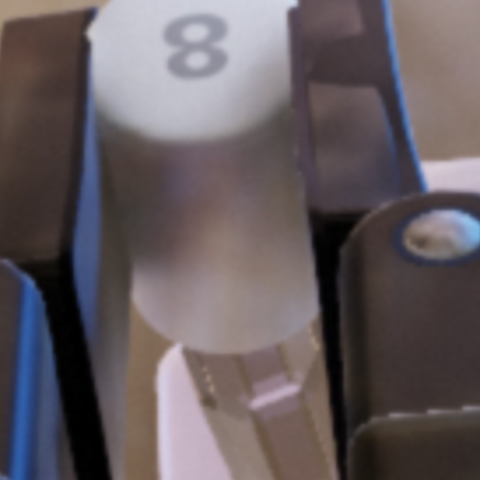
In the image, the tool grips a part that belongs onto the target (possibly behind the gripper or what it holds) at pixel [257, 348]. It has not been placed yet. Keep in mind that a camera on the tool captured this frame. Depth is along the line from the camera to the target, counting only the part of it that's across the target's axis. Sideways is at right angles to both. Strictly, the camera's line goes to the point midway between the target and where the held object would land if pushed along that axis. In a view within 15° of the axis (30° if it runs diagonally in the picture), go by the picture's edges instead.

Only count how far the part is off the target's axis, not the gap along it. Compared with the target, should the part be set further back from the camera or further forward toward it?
Further forward

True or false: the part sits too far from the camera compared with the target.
True

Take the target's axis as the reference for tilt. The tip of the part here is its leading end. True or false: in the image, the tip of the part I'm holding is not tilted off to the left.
False

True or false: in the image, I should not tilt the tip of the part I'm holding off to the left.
True

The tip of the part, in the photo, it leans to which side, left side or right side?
left

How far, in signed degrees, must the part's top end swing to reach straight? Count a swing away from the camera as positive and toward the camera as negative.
-10°

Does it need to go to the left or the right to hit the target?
left
